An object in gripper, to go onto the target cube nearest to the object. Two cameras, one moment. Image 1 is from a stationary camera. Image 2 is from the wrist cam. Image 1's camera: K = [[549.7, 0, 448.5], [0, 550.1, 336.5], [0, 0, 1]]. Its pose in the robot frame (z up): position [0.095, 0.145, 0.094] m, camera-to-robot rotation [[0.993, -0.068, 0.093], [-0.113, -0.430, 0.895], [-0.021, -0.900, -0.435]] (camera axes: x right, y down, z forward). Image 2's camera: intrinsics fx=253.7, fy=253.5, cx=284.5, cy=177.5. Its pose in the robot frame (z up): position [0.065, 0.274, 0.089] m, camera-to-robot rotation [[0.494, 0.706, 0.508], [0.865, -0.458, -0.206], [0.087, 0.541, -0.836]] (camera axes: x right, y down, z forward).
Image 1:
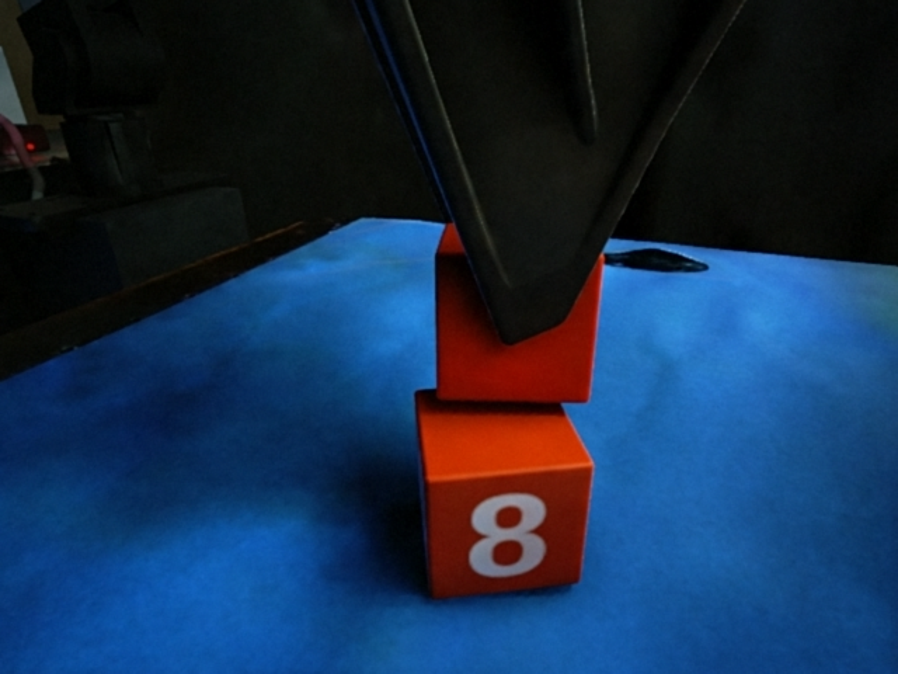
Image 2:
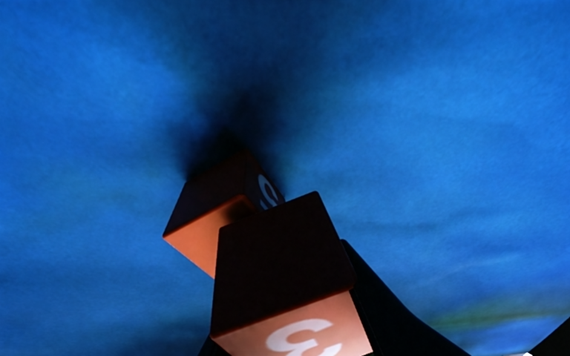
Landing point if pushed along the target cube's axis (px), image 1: [508, 378]
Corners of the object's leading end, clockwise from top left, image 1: [445, 343], [568, 345], [590, 405], [436, 401]
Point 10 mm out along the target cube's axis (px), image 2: [227, 273]
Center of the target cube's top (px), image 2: [230, 246]
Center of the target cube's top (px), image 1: [494, 421]
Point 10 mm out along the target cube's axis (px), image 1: [495, 376]
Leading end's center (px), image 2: [284, 241]
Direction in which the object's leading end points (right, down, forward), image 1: [0.00, 0.93, 0.37]
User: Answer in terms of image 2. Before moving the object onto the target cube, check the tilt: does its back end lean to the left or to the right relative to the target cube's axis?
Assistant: Right
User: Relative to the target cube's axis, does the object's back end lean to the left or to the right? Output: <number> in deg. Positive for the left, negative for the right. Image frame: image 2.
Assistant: -4
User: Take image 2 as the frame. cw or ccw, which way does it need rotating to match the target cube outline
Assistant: ccw
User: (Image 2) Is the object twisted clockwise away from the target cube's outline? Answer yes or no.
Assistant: Yes
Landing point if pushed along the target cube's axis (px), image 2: [284, 237]
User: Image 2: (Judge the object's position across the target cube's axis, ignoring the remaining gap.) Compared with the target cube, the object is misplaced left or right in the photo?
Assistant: Right
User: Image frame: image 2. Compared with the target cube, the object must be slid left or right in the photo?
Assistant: Left
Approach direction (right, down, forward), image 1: [0.02, 0.90, 0.44]
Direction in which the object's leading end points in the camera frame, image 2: [-0.16, -0.53, 0.83]
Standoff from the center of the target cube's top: 2 mm
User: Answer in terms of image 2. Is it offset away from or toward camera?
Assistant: Toward
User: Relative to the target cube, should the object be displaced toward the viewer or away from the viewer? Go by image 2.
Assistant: Away from the viewer
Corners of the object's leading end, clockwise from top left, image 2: [217, 226], [316, 188], [340, 253], [259, 283]
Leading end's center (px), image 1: [509, 370]
